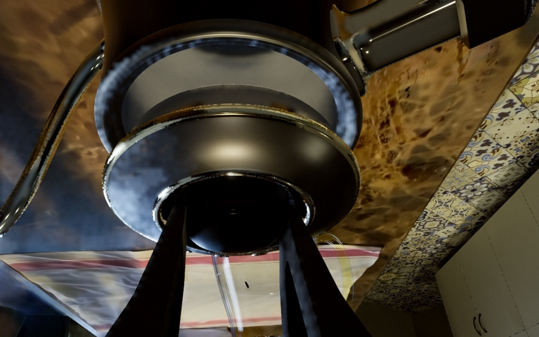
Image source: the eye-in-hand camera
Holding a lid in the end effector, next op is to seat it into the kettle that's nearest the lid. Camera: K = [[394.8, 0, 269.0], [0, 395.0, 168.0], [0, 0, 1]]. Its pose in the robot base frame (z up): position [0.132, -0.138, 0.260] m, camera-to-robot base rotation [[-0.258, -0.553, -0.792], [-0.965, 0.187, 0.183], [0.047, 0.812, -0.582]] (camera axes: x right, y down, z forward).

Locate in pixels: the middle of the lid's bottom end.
[235, 162]
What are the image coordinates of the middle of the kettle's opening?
[232, 141]
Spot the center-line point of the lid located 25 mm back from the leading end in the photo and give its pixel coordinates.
[235, 228]
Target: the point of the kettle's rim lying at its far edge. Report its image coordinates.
[232, 203]
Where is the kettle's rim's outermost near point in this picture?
[232, 40]
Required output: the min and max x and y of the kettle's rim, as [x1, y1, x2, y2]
[105, 39, 352, 203]
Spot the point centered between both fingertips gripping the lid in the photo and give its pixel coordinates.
[235, 216]
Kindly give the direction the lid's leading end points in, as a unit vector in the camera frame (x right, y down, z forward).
[-0.05, -0.79, 0.61]
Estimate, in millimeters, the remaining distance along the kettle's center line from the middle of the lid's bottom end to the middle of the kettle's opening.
9.2 mm
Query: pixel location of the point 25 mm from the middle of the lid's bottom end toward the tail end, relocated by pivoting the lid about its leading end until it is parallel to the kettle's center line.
[234, 229]
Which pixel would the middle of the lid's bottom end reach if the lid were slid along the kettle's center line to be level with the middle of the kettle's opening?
[235, 141]
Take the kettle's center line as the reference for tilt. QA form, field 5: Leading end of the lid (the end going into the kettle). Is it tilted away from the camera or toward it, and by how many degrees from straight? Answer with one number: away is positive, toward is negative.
1.7°
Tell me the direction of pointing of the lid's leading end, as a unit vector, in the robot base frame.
[-0.03, 0.01, -1.00]
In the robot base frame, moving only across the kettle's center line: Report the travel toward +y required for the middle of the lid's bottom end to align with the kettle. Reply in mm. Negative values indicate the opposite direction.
+0.9
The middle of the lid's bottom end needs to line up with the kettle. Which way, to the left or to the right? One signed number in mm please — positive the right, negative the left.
-0.9
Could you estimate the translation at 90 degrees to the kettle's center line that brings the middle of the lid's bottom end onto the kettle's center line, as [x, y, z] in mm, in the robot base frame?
[0.4, 0.9, 0.0]
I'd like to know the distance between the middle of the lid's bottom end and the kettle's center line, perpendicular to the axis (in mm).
0.9 mm
